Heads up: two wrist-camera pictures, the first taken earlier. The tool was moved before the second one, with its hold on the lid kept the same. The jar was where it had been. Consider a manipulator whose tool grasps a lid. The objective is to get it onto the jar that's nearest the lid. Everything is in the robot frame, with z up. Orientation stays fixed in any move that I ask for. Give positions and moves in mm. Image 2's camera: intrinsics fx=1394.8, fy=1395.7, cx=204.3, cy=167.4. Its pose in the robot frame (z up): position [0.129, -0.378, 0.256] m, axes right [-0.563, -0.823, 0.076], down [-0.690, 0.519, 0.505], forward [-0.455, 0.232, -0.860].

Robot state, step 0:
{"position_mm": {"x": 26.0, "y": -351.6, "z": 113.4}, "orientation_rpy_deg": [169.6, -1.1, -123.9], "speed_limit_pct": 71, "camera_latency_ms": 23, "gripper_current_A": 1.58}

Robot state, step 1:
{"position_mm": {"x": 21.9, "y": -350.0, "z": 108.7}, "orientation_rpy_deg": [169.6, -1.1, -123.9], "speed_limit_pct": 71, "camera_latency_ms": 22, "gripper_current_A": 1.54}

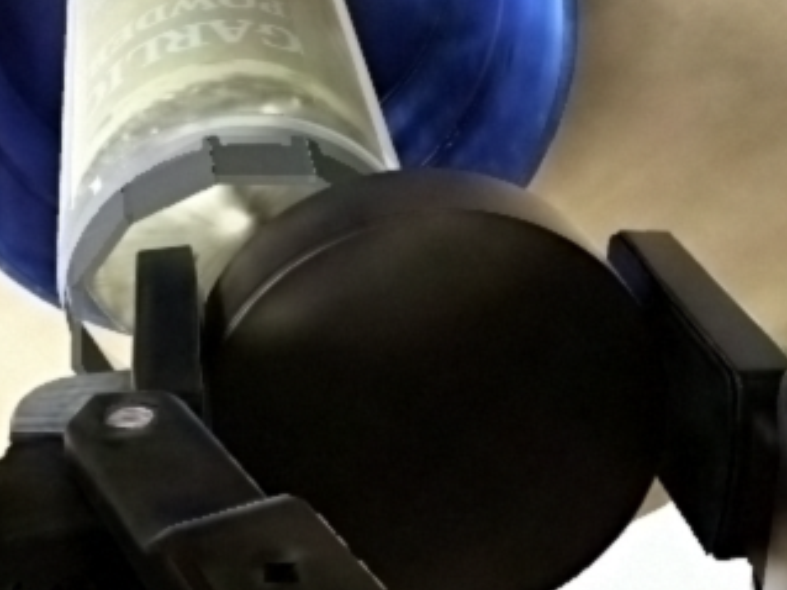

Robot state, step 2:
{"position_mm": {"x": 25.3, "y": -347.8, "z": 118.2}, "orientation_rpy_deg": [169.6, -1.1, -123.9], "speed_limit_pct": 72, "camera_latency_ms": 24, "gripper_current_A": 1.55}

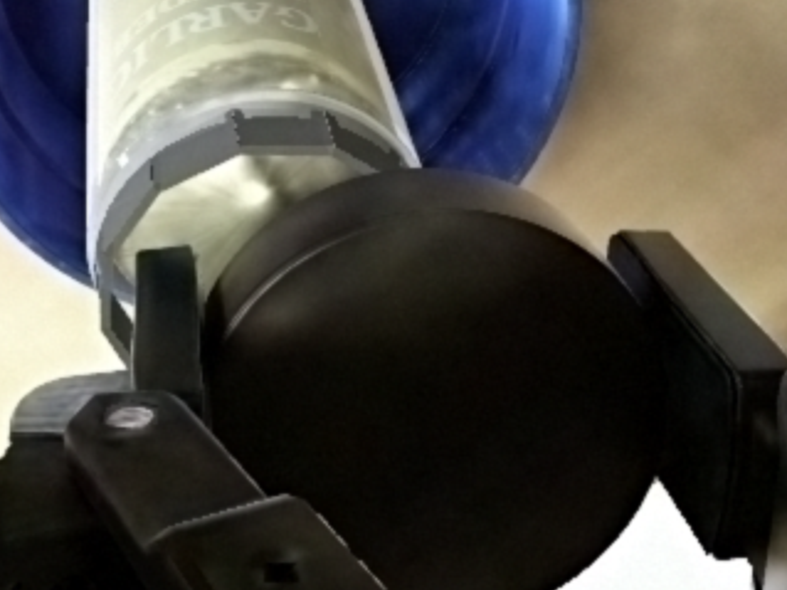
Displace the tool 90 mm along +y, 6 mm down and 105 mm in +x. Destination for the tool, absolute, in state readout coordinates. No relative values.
{"x": 130.3, "y": -257.8, "z": 112.2}

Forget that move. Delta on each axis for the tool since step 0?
{"x": -0.7, "y": 3.8, "z": 4.8}

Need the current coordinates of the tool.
{"x": 25.3, "y": -347.8, "z": 118.2}
